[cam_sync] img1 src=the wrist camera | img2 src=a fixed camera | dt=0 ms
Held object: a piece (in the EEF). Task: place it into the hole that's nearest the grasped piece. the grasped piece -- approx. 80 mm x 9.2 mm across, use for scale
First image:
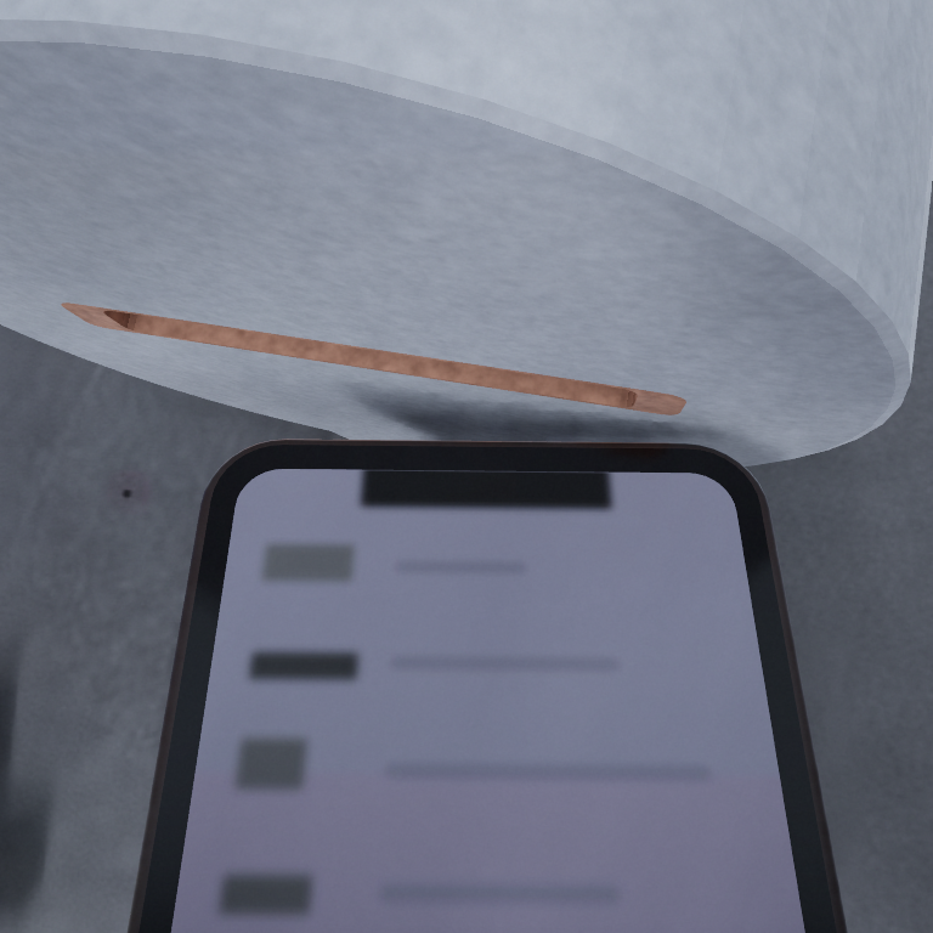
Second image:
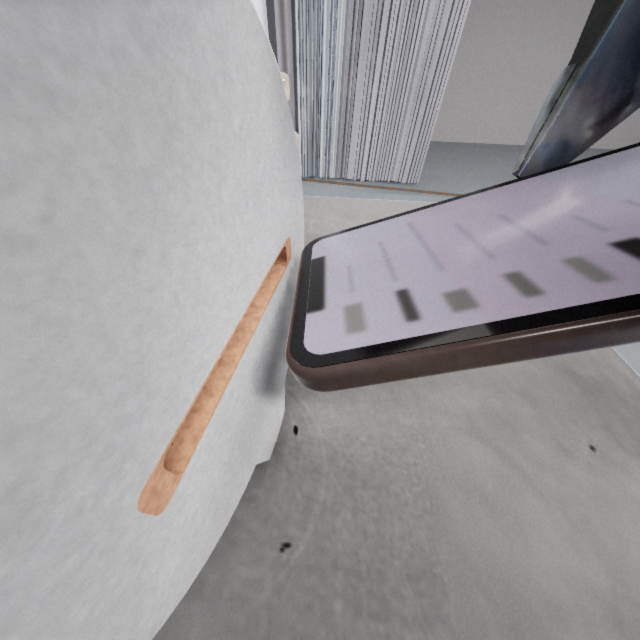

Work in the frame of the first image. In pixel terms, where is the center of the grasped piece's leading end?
[484, 451]
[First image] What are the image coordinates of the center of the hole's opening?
[364, 358]
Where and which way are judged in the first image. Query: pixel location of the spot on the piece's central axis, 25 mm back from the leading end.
[485, 611]
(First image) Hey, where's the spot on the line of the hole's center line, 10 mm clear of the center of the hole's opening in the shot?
[350, 423]
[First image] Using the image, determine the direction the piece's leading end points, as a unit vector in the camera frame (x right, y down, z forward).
[0.01, -0.87, 0.48]
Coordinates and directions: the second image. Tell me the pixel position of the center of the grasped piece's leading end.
[298, 297]
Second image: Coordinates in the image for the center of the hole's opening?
[249, 324]
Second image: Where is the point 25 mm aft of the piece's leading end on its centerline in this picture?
[365, 280]
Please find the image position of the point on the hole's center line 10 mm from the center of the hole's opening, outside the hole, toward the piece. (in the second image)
[280, 329]
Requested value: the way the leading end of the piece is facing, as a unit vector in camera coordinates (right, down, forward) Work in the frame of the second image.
[-0.95, 0.21, 0.21]
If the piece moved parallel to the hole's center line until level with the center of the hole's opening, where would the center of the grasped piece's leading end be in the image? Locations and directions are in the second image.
[271, 293]
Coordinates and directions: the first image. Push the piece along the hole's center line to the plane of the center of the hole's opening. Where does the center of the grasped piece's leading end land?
[496, 386]
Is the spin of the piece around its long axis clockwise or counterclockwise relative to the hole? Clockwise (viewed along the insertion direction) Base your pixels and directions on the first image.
Clockwise
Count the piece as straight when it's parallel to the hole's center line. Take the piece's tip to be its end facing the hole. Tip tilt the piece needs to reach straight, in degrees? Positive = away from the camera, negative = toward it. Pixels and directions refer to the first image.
-21.0°
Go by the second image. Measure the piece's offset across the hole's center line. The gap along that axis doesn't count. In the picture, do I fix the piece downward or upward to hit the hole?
Fix it downward in the picture.
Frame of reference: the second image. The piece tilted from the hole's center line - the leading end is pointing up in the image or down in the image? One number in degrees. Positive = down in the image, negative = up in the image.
+21.5
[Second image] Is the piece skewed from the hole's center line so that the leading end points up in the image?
No
